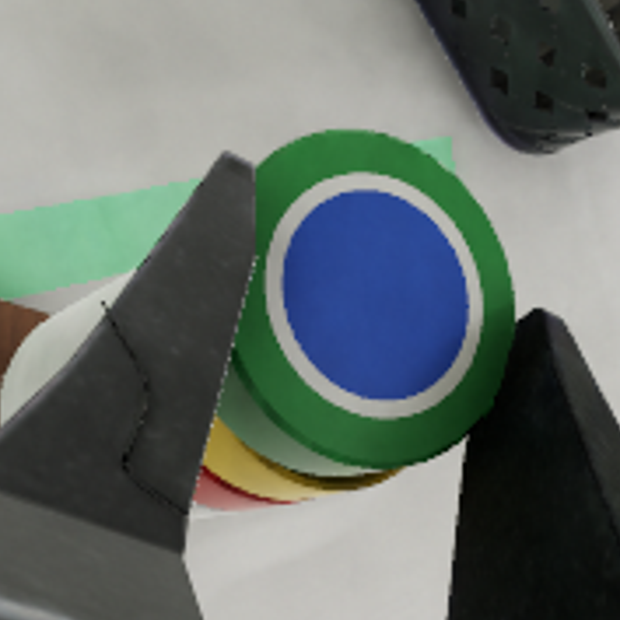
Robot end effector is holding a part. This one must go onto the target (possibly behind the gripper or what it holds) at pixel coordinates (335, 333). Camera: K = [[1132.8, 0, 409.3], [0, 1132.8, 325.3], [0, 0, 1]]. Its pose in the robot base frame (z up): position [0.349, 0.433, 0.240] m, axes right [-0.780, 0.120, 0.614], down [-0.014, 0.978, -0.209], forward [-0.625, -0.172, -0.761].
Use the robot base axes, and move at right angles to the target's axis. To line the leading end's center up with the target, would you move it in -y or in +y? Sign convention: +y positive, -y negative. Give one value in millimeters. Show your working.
Move down in the image ≈ 2.5 mm, along [-0.30, 0.95, 0.00]
Move away from the camera ≈ 2.1 mm, along [-0.95, -0.30, 0.00]
y: 2.5 × 0.95 + 2.1 × -0.3 = 1.7 mm
So: +1.7
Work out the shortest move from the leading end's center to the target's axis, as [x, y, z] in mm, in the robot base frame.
[-2.8, 1.8, 0.0]
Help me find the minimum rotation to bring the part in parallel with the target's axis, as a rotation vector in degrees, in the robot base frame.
[2, -7, 0]
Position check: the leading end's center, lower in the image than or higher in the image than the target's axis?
Higher
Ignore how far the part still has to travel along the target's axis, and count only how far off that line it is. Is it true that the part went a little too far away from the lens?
No
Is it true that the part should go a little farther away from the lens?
Yes
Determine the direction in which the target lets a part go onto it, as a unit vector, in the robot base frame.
[0.00, 0.00, -1.00]
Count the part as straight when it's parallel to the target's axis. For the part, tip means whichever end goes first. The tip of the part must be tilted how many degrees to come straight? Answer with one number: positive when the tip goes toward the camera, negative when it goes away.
+7°
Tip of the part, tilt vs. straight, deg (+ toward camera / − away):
-7°
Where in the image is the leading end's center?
[328, 314]
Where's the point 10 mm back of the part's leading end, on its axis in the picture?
[367, 298]
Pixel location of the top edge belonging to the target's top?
[279, 184]
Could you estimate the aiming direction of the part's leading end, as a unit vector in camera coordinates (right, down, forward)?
[-0.52, 0.18, 0.84]
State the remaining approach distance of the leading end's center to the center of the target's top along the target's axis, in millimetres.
2.9 mm
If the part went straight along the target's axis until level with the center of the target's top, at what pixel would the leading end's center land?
[315, 319]
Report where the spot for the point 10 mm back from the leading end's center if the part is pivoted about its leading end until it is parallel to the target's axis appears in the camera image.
[375, 296]
